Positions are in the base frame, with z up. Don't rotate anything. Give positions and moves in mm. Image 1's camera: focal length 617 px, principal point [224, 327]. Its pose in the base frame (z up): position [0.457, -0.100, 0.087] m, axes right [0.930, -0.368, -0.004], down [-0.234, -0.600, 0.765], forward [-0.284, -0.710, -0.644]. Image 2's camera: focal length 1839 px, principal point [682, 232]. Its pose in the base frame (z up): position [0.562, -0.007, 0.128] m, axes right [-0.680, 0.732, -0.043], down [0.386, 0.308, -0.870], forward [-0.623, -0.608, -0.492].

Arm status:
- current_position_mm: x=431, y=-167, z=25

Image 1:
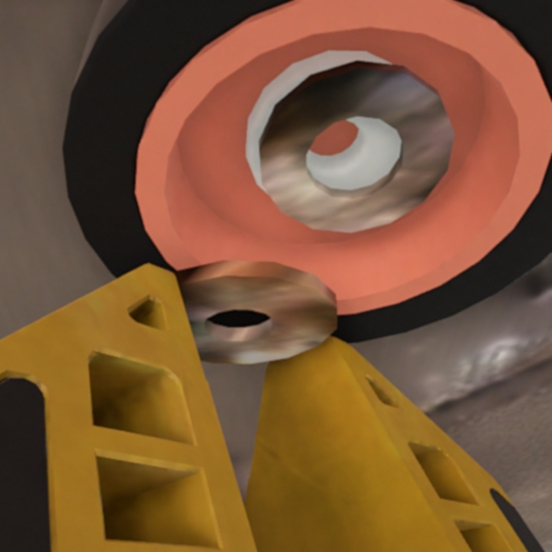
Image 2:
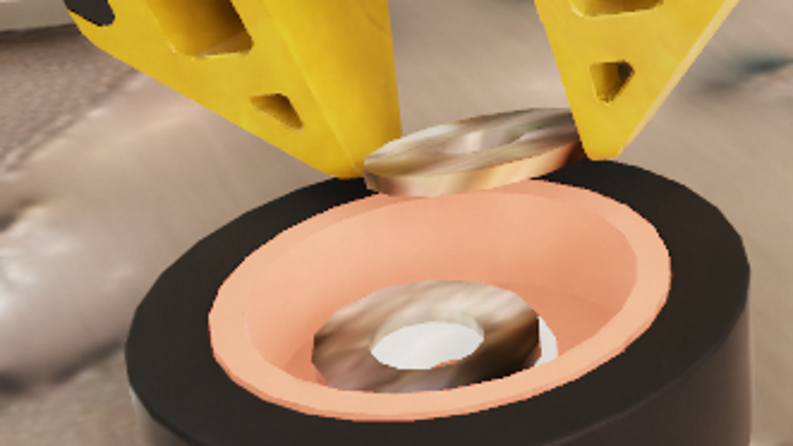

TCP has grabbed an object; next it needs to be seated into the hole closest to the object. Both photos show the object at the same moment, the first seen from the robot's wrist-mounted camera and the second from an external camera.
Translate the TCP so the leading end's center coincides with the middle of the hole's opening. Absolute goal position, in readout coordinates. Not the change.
x=450, y=-154, z=21
